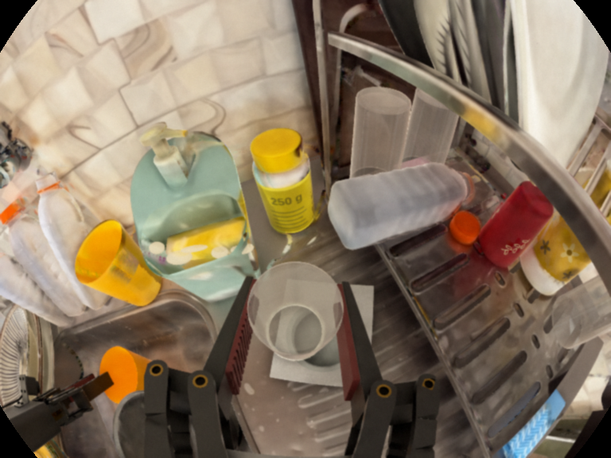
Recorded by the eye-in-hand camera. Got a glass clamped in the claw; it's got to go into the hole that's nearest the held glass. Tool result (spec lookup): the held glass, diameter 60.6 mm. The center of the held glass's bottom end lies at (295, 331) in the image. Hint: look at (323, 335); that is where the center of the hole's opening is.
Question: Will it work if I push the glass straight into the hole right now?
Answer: No. Tilt the glass's upper end 7° left and 5° up in the image, pivoting on its bottom. Shift the glass 28.1 mm right and 4.0 mm down in the image. Then push it straight in.

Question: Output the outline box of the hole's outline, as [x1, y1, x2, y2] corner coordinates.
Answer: [291, 304, 356, 366]

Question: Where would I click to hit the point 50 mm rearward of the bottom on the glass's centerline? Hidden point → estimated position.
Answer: (295, 324)

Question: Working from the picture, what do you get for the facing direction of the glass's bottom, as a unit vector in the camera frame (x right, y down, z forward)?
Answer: [-0.04, 0.50, 0.87]

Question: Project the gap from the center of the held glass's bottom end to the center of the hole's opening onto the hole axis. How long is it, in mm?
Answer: Unclear from nearly end-on: roughly 0 to 23 mm. A side view would help.

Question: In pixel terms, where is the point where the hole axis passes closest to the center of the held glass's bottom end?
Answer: (323, 334)

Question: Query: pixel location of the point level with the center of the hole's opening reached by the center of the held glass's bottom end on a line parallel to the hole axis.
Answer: (296, 331)
